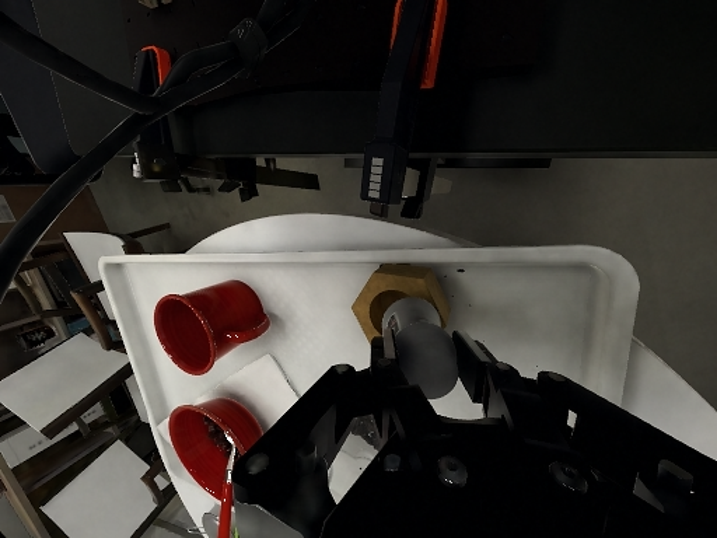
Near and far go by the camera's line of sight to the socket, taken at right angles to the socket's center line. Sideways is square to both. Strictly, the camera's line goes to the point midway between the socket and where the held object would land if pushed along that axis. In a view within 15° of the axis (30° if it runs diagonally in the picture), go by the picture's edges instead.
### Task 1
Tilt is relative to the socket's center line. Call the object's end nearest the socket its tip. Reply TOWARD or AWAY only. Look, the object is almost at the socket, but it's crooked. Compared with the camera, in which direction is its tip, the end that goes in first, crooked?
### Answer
AWAY

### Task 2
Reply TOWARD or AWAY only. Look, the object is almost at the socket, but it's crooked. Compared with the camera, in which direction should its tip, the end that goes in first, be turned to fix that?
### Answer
TOWARD

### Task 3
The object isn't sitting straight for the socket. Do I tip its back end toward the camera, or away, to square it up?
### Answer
Away

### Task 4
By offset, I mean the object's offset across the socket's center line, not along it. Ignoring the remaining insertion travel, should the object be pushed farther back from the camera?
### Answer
Yes.

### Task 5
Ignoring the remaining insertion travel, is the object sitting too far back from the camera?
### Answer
No.

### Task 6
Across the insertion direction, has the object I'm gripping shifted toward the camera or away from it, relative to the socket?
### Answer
It has shifted toward the camera.

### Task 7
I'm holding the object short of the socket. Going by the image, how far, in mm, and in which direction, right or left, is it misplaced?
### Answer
13.8 mm, right

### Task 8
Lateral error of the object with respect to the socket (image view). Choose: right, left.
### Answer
Right

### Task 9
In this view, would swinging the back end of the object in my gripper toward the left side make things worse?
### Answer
No

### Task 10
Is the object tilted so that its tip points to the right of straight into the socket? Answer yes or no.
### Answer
no
